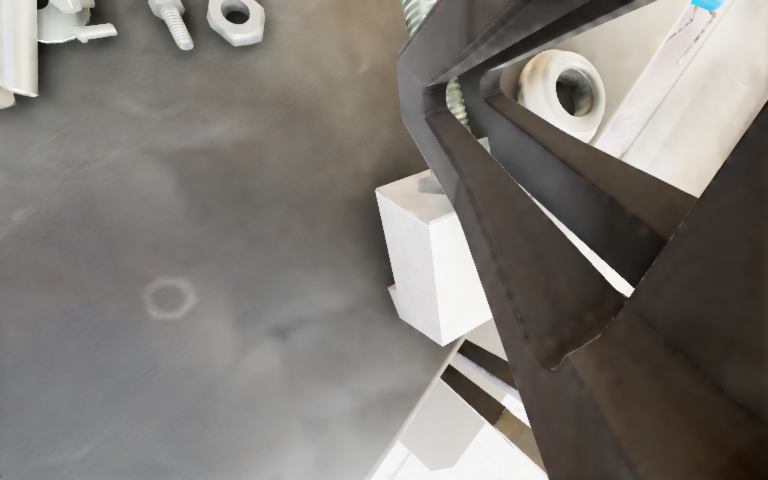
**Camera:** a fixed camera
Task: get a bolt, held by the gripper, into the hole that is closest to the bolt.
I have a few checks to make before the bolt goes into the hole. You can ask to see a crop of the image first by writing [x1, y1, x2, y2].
[300, 0, 600, 300]
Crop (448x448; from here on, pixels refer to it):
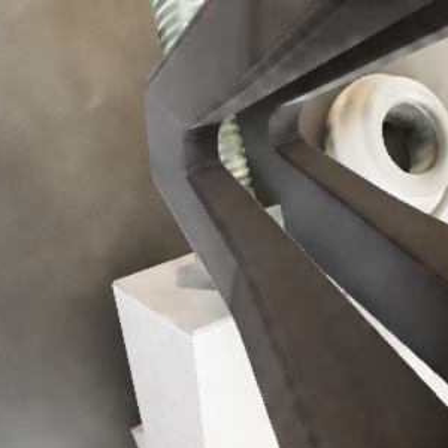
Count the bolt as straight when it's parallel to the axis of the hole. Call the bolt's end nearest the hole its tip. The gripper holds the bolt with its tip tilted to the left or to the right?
The tip is tilted to the right.
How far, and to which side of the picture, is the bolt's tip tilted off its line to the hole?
10° to the right
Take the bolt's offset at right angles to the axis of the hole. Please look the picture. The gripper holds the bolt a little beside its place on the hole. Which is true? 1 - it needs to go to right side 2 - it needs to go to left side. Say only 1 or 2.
2
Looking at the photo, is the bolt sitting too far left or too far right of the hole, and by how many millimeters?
Too far right, 3.8 mm
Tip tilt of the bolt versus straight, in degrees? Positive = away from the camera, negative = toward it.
-13°
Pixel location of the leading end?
(239, 257)
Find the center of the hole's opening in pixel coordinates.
(217, 271)
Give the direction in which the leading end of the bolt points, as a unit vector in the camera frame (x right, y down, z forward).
[0.30, 0.91, 0.27]
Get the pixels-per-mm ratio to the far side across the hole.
2.1
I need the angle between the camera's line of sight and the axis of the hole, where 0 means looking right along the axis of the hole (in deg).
68
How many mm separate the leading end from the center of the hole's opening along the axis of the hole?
2.8 mm
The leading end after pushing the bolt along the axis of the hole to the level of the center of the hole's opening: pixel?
(240, 273)
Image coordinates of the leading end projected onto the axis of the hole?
(216, 256)
